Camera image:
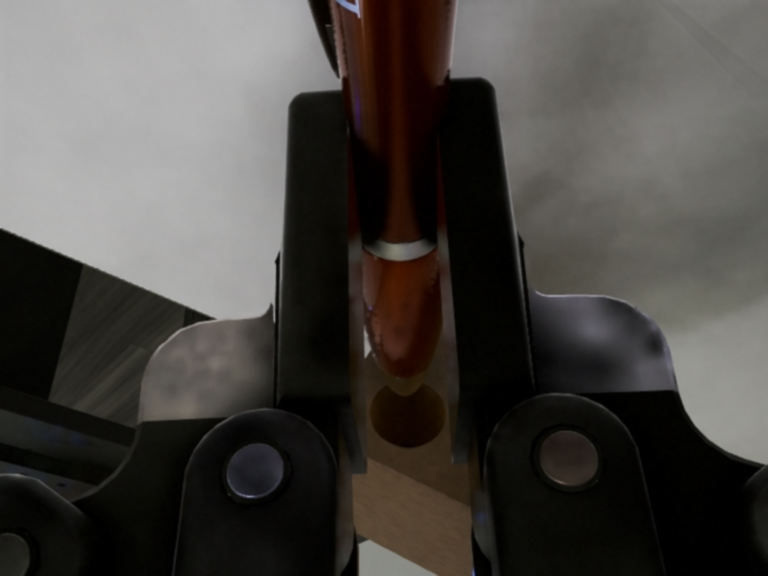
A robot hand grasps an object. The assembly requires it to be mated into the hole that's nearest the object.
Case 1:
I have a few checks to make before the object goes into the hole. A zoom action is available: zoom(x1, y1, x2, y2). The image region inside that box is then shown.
zoom(250, 160, 590, 500)
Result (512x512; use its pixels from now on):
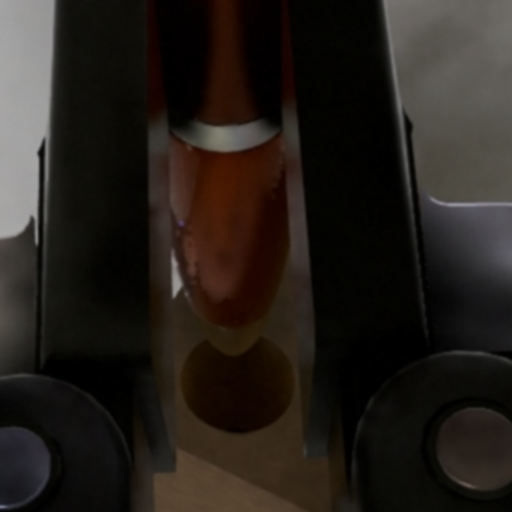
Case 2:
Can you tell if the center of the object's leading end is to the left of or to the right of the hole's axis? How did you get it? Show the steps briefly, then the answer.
Leading end at [232, 342], hole at [237, 380]
Gap along the axis ≈ 2.7 mm
Pushed straight in, it lands at [232, 353]
Its miss has a component of 5.2 px left
Scale that way ≈ 8.06 px/mm
Offset = 5.2 / 8.06 = 0.6 mm
Answer: left
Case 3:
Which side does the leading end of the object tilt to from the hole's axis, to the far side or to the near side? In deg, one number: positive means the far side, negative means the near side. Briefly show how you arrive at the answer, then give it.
Leading end at [232, 342]
50 mm back along its center line: [223, 113]
If it were straight, that would be at [235, 62]
The difference has a component of 49.0 px to the near side
At about 8.39 px/mm, that's 49.0 / 8.39 = 5.8 mm
Its tail end leans asin(5.8 / 50) = 7° that way, so its leading end points to the far side
Answer: 7
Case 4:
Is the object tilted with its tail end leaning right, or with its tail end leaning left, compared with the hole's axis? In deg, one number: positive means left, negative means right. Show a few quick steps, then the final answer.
Leading end at [232, 342]
50 mm back along its center line: [223, 113]
If it were straight, that would be at [235, 62]
The difference has a component of 11.0 px left
At about 11.27 px/mm, that's 11.0 / 11.27 = 1.0 mm
Its tail end leans asin(1.0 / 50) = 1° that way, so its leading end points right
Answer: 1
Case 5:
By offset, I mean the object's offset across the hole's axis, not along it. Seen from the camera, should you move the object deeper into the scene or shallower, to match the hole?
Shallower
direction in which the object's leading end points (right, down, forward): [0.04, 0.51, 0.86]
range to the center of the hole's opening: 14.9 cm
